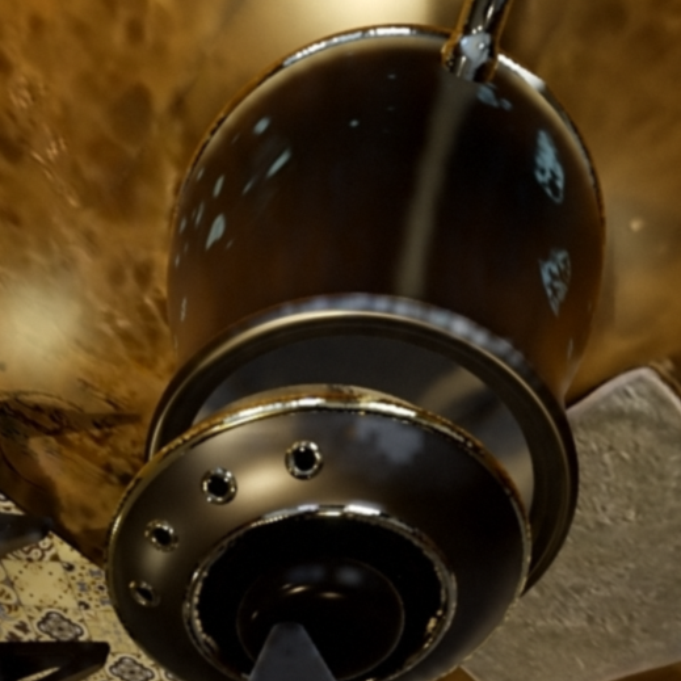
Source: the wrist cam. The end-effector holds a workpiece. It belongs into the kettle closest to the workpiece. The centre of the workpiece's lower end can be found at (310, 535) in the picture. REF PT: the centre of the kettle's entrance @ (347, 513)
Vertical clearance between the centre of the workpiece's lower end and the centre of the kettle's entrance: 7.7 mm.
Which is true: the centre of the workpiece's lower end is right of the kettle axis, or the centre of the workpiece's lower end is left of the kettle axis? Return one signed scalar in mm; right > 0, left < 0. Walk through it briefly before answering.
Leading end at (310, 535), kettle at (347, 513)
Gap along the axis ≈ 7.7 mm
Pushed straight in, it lands at (315, 512)
Its miss has a component of 32.1 px left
Scale that way ≈ 4.66 px/mm
Offset = 32.1 / 4.66 = 6.9 mm
Final answer: -6.9
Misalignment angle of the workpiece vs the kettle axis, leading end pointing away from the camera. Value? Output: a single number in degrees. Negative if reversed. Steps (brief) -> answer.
If it were straight, the workpiece would be seen about 41° from end-on
It's seen about 40° from end-on
Its back end leans 41 - 40 = 1° towards the camera, so its leading end points away from the camera
Final answer: 1
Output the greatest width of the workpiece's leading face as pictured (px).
342 px
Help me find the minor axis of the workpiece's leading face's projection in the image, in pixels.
263 px
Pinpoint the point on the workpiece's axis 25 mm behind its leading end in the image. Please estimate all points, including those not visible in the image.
(320, 627)
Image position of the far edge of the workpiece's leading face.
(297, 646)
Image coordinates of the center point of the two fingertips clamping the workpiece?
(287, 650)
